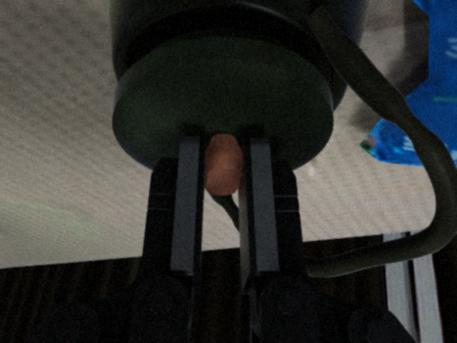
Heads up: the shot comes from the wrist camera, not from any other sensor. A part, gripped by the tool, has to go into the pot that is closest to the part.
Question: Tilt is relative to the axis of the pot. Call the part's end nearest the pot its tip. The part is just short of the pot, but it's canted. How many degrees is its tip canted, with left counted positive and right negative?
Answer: +6°
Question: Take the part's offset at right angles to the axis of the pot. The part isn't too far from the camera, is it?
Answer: No, it isn't.
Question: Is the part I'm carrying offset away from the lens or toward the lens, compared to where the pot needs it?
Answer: It's offset toward the lens.
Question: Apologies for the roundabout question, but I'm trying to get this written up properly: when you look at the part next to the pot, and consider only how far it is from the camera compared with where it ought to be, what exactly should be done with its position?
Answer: Move it farther from the camera
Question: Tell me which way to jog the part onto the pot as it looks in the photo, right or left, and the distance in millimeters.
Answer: Right, 1 millimeter
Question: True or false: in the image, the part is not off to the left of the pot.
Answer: False
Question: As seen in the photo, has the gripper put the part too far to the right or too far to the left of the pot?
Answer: It has put it too far to the left.
